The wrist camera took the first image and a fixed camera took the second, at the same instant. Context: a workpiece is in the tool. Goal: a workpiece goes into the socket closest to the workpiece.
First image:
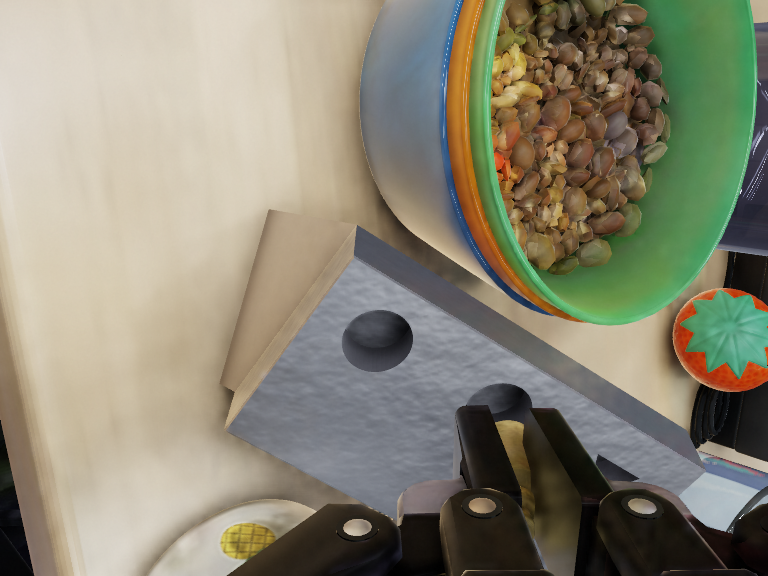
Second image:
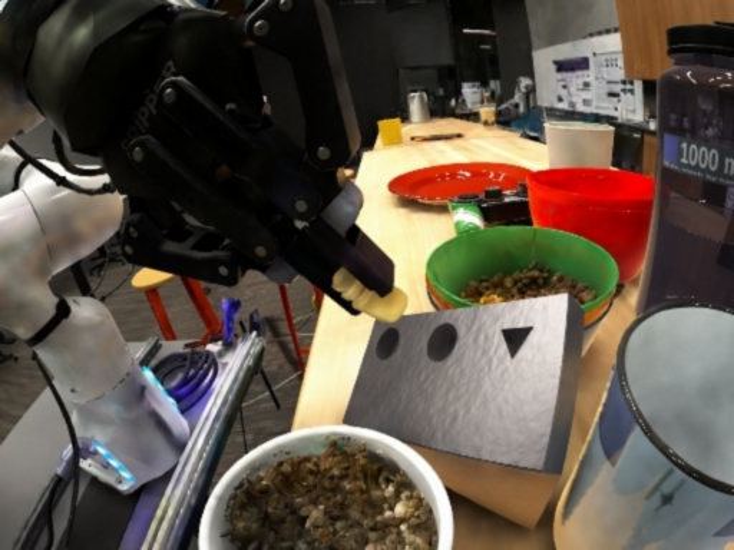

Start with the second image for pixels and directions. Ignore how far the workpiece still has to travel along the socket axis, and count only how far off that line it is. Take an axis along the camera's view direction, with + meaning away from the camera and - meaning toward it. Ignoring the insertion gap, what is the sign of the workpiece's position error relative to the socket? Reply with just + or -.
+

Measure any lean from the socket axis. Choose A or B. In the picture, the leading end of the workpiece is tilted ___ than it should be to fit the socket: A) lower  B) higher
B

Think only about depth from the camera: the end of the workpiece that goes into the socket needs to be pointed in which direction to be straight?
Away from the camera

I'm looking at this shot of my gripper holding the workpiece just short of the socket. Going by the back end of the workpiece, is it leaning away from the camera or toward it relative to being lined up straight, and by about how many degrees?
Away from the camera, 2.3°

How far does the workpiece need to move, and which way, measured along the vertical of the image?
3 mm toward the bottom

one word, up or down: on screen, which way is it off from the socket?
up
